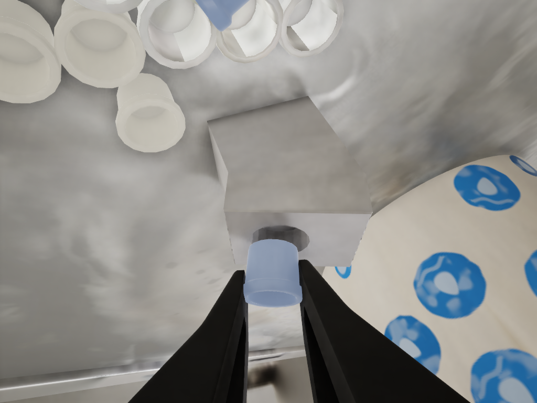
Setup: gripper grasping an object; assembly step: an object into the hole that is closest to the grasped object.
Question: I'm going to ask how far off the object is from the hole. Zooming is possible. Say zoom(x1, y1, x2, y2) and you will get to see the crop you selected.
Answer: zoom(200, 190, 340, 330)
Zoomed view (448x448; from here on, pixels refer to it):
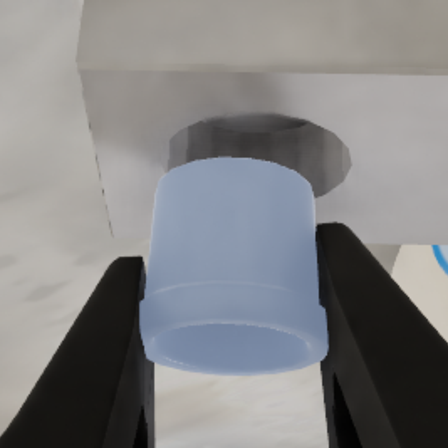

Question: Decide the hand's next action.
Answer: Swing the object's tail end 4 degrees nearer to the camera, pivoting on its leading end. Move the object 2.2 mm to the right. Then push it straight in.
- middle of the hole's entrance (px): (255, 163)
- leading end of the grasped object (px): (234, 189)
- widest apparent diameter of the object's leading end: 157 px
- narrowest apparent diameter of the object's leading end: 66 px
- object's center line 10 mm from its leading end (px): (232, 280)
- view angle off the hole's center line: 60 degrees
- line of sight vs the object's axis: 66 degrees
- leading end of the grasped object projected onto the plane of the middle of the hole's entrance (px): (235, 162)
